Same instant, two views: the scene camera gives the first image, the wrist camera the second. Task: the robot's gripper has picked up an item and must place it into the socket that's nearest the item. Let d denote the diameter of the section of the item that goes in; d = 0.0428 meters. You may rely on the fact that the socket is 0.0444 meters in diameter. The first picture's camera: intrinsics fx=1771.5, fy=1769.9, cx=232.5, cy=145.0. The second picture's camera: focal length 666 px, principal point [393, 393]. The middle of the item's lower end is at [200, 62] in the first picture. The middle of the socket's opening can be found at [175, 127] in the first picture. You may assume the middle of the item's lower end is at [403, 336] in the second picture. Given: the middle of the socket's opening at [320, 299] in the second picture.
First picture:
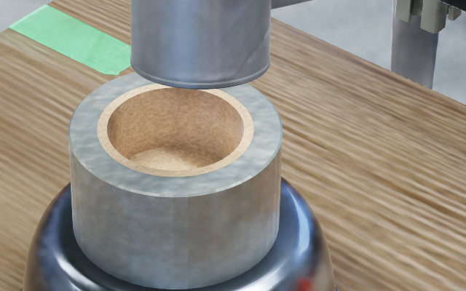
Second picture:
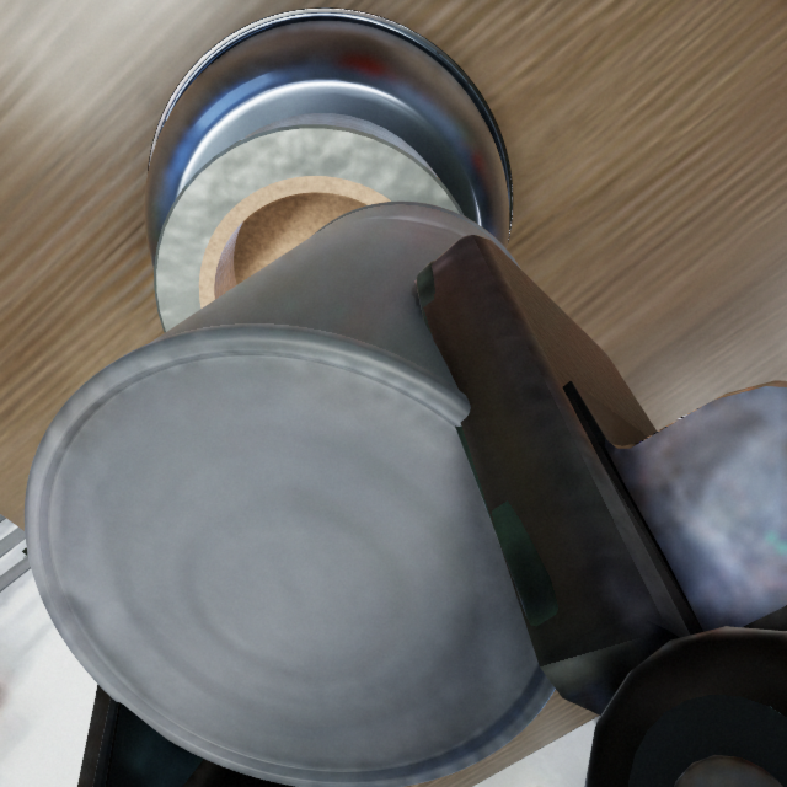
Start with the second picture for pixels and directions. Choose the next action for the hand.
Swing the item's rear end 12° right and 2° away from the camera, pivoting on its leading end. Shift the item 15 mm left and 5 mm away from the camera. Then slide it straight in.
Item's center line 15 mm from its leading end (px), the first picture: [200, 16]
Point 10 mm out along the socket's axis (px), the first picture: [175, 102]
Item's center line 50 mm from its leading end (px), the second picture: [327, 503]
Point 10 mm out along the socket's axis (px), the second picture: [318, 315]
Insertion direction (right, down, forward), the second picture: [-0.05, -0.44, 0.90]
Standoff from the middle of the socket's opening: 36 mm
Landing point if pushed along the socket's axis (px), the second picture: [392, 275]
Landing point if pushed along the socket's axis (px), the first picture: [199, 154]
